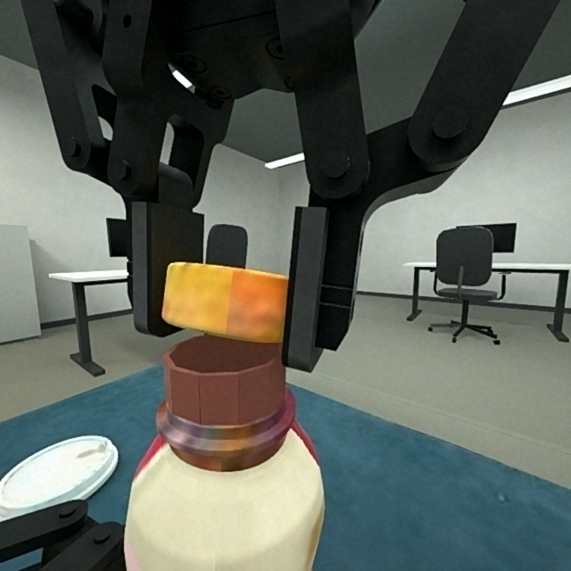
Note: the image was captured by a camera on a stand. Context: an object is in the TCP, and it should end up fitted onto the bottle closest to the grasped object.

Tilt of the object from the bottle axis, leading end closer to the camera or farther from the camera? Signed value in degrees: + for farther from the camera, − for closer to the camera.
-5.4

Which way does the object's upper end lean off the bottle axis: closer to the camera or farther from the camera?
Farther

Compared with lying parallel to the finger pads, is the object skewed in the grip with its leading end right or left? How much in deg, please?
Right, 0.3°

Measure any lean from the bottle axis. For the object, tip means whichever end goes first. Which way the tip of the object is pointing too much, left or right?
It points too much to the left.

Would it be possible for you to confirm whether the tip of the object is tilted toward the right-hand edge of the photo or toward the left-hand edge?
It is tilted toward the left-hand edge.

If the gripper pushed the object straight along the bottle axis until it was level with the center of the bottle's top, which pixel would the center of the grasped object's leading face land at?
(235,345)

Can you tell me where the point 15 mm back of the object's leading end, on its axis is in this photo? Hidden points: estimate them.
(241,276)

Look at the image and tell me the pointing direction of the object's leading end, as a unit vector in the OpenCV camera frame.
[-0.13, 0.99, 0.00]

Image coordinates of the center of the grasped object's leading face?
(234,328)

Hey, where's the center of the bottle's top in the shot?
(227,348)
